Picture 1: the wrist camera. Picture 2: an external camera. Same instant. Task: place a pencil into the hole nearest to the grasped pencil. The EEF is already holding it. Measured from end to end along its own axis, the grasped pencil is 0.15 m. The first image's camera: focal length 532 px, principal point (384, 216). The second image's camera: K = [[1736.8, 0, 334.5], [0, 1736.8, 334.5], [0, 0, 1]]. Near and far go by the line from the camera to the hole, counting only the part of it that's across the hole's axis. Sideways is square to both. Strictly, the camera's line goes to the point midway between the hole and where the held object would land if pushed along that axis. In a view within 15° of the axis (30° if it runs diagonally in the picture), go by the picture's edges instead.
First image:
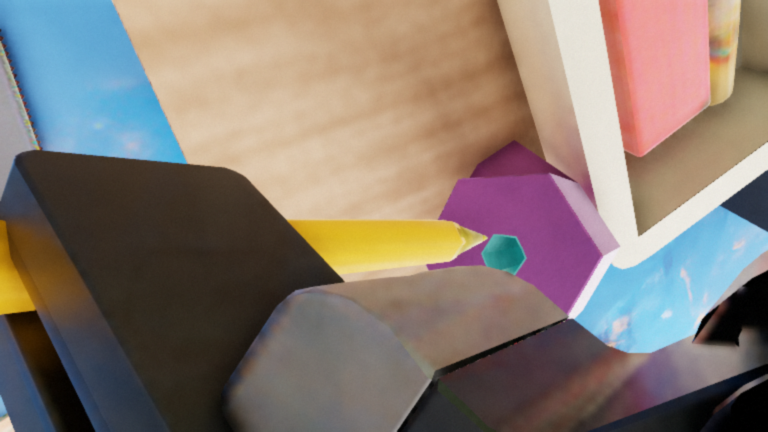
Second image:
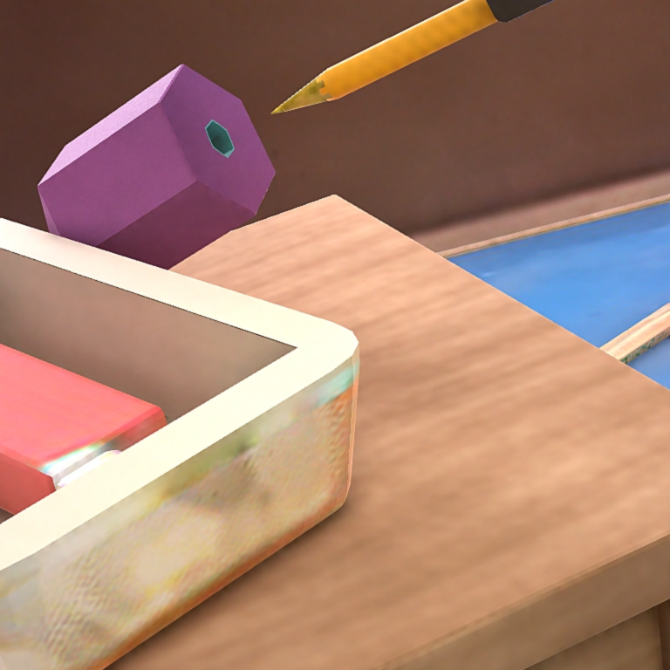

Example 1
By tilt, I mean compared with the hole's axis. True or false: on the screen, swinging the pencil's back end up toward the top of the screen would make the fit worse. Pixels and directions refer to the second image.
False
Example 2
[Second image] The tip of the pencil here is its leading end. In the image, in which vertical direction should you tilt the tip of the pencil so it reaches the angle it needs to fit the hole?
Down
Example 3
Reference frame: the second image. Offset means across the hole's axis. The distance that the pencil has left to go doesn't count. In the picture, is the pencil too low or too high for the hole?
It's too low in the picture.
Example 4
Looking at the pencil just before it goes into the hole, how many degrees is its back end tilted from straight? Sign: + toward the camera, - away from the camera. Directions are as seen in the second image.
-6°
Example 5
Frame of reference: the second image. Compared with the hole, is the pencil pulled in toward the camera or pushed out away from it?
Pulled in
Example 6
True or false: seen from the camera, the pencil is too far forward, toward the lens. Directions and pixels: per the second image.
True
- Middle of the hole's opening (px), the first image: (503, 255)
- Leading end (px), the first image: (486, 237)
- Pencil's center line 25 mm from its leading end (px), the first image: (422, 241)
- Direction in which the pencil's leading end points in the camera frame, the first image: [0.60, 0.01, 0.80]
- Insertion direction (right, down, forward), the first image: [0.48, 0.00, 0.88]
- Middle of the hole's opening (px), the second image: (219, 138)
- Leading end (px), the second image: (271, 113)
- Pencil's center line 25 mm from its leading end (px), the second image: (353, 73)
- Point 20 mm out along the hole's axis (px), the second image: (275, 102)
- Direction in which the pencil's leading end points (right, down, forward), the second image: [-0.85, 0.36, 0.39]
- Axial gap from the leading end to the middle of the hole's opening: 20 mm
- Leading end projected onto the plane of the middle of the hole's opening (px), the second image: (215, 150)
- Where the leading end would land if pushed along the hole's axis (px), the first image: (511, 235)
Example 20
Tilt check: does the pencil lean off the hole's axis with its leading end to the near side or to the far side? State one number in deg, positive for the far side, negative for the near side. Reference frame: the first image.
-8
